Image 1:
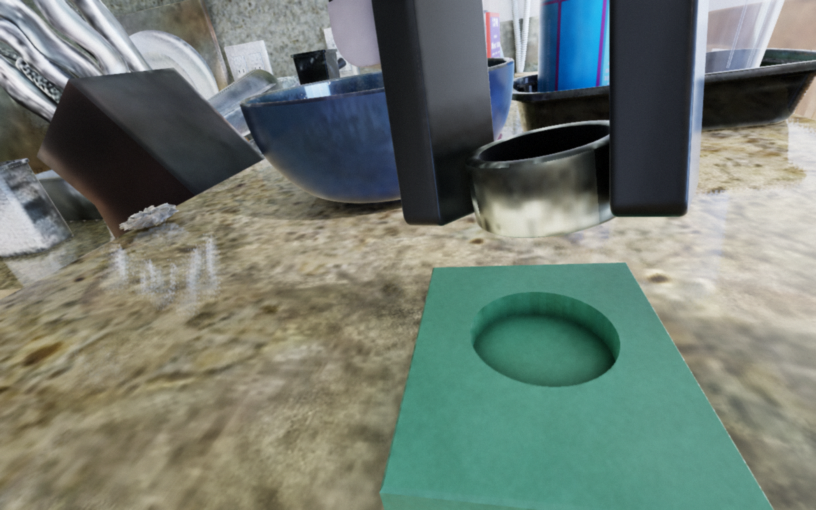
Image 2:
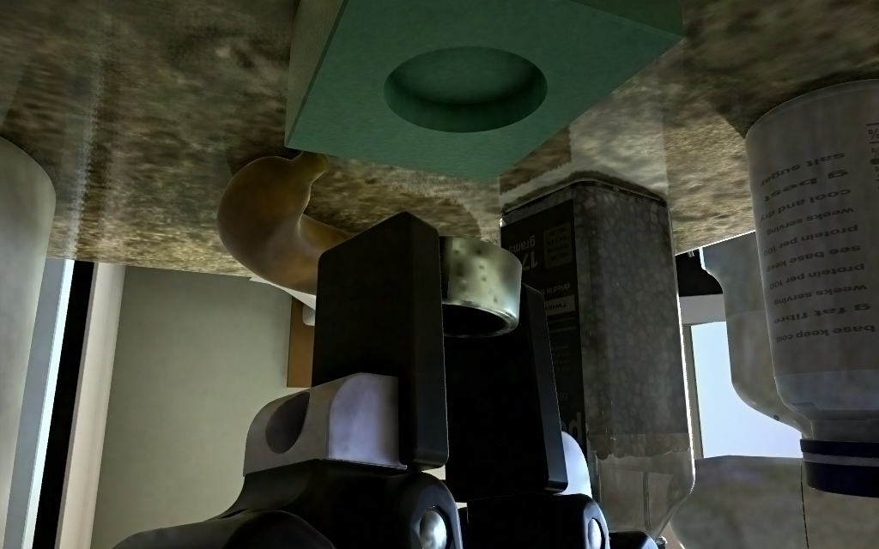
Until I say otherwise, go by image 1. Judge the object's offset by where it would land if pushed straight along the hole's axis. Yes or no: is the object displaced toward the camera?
Yes
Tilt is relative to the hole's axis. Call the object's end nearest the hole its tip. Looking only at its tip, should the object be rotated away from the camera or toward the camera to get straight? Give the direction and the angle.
Away from the camera, 2°
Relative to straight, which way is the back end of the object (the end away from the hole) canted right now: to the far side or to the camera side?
Far side
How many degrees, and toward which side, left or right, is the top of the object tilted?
8 degrees, left
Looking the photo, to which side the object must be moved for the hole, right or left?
Left
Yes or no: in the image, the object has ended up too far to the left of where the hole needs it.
No
